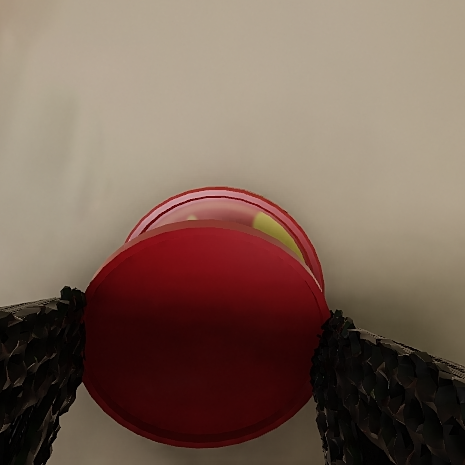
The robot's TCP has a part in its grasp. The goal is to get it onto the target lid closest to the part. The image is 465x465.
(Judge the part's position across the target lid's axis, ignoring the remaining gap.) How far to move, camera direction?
4.0 mm toward the camera.

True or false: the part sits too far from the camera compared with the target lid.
True

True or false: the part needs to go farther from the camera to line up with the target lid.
False

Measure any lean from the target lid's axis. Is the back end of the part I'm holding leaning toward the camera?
No.

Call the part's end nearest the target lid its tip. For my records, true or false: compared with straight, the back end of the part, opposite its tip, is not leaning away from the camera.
False

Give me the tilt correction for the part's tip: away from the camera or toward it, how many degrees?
Away from the camera, 12.8°

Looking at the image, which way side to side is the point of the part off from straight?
Left

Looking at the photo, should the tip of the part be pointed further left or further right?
It should be pointed further right.

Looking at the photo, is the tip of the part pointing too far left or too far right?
It's pointing too far left.
